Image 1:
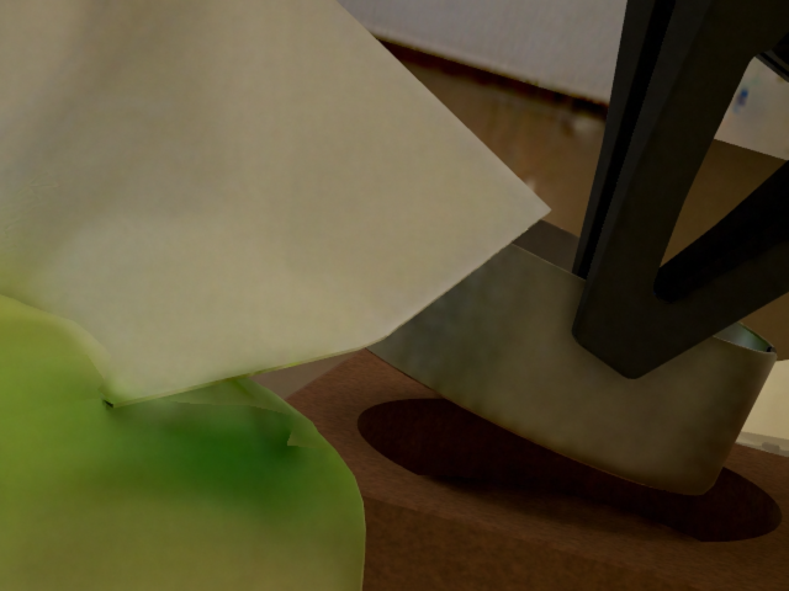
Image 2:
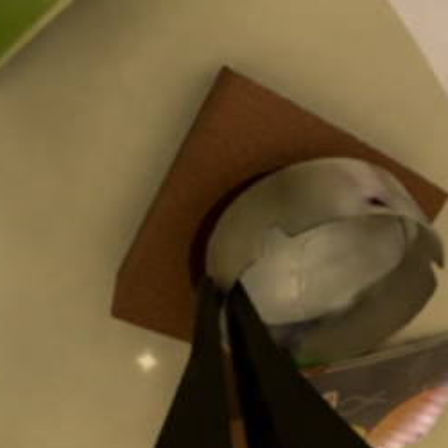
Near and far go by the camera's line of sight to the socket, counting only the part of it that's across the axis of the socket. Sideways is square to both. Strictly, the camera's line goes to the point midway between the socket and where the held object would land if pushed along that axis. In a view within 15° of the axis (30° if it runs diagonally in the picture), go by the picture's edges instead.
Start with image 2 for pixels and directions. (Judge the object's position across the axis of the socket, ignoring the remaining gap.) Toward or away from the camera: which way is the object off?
Toward the camera
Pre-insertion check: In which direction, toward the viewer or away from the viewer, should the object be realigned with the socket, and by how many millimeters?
Away from the viewer, 7.5 mm
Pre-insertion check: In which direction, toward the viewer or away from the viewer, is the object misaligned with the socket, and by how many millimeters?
Toward the viewer, 7.5 mm
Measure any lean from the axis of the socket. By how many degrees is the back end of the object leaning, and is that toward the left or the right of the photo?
7°, toward the left.
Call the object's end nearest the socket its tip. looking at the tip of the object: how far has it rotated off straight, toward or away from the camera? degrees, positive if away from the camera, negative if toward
-12°
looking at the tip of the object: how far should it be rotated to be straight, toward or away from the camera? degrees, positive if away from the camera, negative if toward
+12°
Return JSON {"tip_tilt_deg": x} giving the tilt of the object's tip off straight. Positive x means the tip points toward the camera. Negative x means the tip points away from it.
{"tip_tilt_deg": 12}
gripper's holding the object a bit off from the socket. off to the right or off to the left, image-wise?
to the right
